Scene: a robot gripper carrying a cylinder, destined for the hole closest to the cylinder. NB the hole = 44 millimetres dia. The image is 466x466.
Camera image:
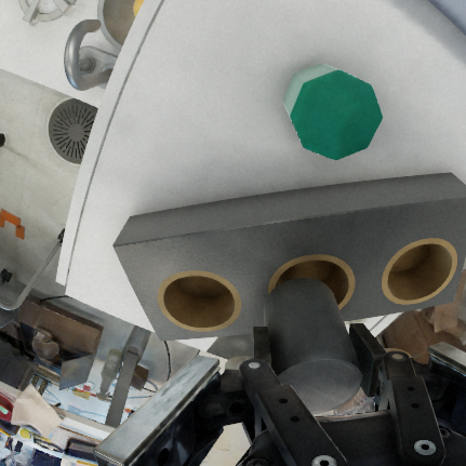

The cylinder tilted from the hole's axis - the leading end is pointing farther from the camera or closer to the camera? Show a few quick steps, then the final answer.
Leading end at [299, 306]
50 mm back along its center line: [312, 370]
If it were straight, that would be at [308, 377]
The difference has a component of 5.7 px closer to the camera
At about 1.11 px/mm, that's 5.7 / 1.11 = 5.1 mm
Its tail end leans asin(5.1 / 50) = 6° that way, so its leading end points farther from the camera
So: farther

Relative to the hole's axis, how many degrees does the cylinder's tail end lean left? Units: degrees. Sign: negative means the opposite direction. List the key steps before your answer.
Leading end at [299, 306]
50 mm back along its center line: [312, 370]
If it were straight, that would be at [308, 377]
The difference has a component of 4.9 px right
At about 2.07 px/mm, that's 4.9 / 2.07 = 2.4 mm
Its tail end leans asin(2.4 / 50) = 3° that way, so its leading end points left
So: -3

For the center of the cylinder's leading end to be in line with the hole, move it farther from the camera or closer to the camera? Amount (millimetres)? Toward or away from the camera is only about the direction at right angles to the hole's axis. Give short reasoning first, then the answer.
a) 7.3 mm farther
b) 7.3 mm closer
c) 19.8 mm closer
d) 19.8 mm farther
Leading end at [299, 306], hole at [312, 290]
Gap along the axis ≈ 4.6 mm
Pushed straight in, it lands at [298, 301]
Its miss has a component of 8.9 px farther from the camera
Scale that way ≈ 1.22 px/mm
Offset = 8.9 / 1.22 = 7.3 mm
So: b
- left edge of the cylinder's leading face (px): [264, 313]
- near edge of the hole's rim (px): [307, 260]
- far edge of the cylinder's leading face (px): [304, 332]
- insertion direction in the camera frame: [0.01, -0.58, 0.82]
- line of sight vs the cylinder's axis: 39°
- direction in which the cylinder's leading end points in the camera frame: [-0.01, -0.48, 0.88]
